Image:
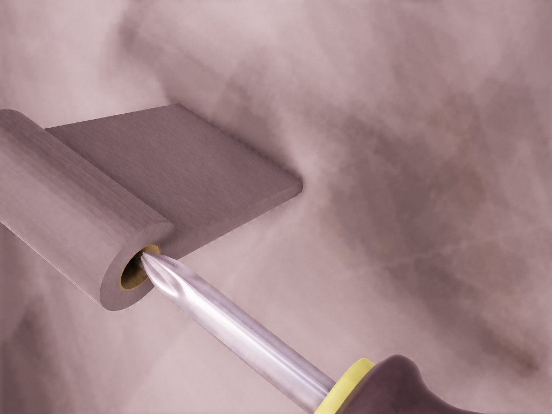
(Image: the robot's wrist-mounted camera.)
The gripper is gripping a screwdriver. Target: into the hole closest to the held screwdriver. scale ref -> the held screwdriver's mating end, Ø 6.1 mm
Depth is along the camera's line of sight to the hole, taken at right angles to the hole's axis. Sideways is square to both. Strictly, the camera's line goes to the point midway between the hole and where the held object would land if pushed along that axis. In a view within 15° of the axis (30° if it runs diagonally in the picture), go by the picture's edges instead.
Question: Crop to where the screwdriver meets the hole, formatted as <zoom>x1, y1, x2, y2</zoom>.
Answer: <zoom>80, 160, 290, 370</zoom>
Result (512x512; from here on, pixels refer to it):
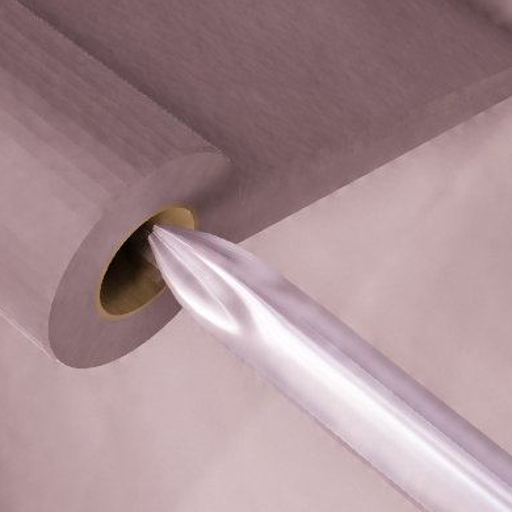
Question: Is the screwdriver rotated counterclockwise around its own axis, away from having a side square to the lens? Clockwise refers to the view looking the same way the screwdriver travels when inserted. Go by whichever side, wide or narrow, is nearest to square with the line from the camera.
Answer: yes
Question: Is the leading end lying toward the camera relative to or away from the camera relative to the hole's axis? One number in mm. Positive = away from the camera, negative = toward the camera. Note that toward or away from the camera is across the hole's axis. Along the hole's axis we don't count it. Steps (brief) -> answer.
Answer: Leading end at (156, 231), hole at (148, 261)
Gap along the axis ≈ 0.2 mm
Pushed straight in, it lands at (154, 229)
Its miss has a component of 15.6 px toward the camera
Scale that way ≈ 6.91 px/mm
Offset = 15.6 / 6.91 = 2.3 mm
Answer: -2.3
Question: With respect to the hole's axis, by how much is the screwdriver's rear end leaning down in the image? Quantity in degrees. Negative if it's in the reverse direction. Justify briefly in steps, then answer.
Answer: Leading end at (156, 231)
20 mm back along its center line: (373, 407)
If it were straight, that would be at (376, 402)
The difference has a component of 6.0 px down in the image
At about 16.02 px/mm, that's 6.0 / 16.02 = 0.4 mm
Its rear end leans asin(0.4 / 20) = 1° that way, so its leading end points up in the image
Answer: 1
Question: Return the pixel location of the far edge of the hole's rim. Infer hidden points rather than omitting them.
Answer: (171, 279)
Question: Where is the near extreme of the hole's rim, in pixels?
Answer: (123, 242)
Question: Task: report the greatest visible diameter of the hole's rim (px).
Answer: 131
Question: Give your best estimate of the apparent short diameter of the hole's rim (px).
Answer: 60
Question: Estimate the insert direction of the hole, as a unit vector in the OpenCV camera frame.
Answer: [-0.77, -0.52, 0.37]
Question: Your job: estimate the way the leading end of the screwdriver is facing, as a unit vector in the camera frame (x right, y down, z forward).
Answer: [-0.76, -0.53, 0.37]
